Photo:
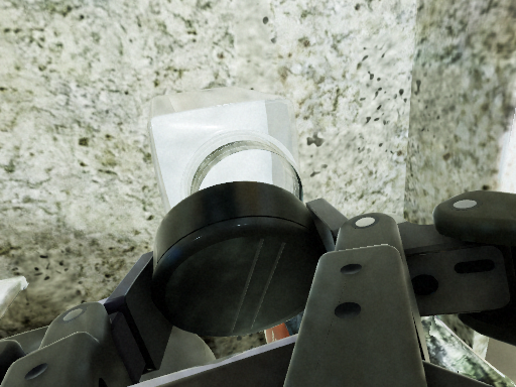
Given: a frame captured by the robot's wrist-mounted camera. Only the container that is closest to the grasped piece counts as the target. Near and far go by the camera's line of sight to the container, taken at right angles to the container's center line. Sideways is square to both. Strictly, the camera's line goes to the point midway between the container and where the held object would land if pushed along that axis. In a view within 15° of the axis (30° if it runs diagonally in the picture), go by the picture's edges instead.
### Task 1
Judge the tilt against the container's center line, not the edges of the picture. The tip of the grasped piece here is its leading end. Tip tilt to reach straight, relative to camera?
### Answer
14.6° away from the camera.
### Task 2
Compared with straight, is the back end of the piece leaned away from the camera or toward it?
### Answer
Away from the camera
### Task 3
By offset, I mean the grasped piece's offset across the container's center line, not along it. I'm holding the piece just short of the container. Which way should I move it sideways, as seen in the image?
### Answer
Right.
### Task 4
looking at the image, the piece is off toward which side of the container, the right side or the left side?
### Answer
the left side
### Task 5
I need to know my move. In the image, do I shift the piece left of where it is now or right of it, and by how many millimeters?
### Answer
Right of it, 12.6 mm
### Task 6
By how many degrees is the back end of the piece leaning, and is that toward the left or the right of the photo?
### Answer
12.2°, toward the left.
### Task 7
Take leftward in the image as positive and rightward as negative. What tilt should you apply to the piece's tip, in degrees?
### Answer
12.2°
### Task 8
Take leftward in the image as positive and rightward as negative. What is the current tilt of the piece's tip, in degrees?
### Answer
-12.2°
